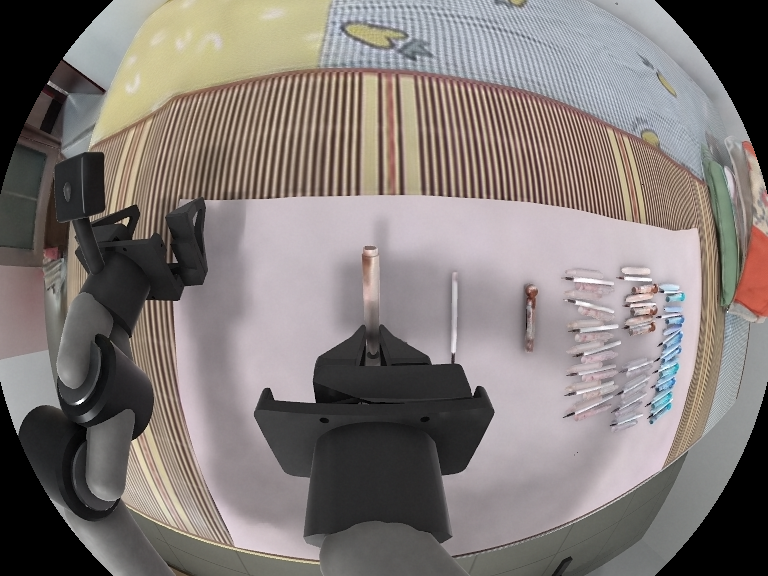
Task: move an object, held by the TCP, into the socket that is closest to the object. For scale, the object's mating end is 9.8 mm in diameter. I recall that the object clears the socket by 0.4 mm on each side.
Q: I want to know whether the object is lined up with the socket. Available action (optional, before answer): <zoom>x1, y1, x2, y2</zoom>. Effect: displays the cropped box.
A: <zoom>310, 300, 410, 400</zoom>
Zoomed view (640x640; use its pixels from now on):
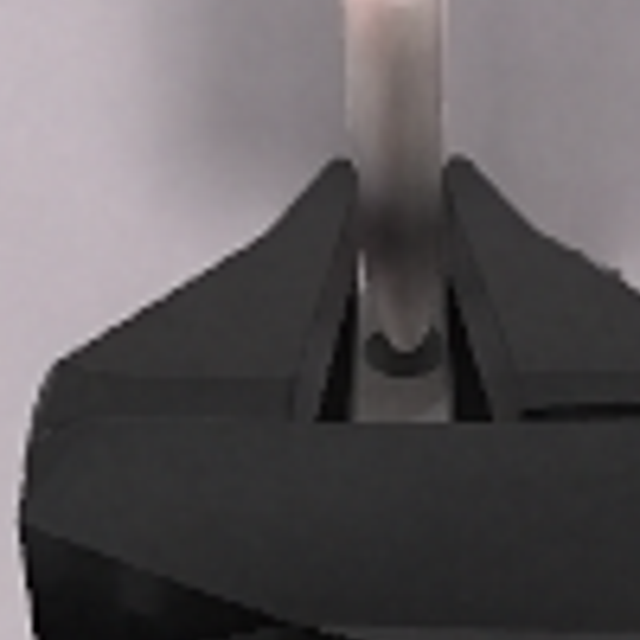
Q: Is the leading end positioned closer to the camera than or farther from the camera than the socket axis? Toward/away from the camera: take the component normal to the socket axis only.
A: closer
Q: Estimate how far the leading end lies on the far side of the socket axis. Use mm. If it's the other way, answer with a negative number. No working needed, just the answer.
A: -3
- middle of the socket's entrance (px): [405, 350]
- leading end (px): [404, 342]
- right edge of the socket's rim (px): [448, 348]
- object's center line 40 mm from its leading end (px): [396, 66]
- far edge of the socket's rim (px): [404, 323]
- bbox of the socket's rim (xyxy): [362, 323, 448, 377]
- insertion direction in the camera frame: [0.00, 0.90, 0.44]
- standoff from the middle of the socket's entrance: 4 mm
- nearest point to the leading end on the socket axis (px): [404, 328]
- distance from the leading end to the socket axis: 3 mm
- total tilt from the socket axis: 2°
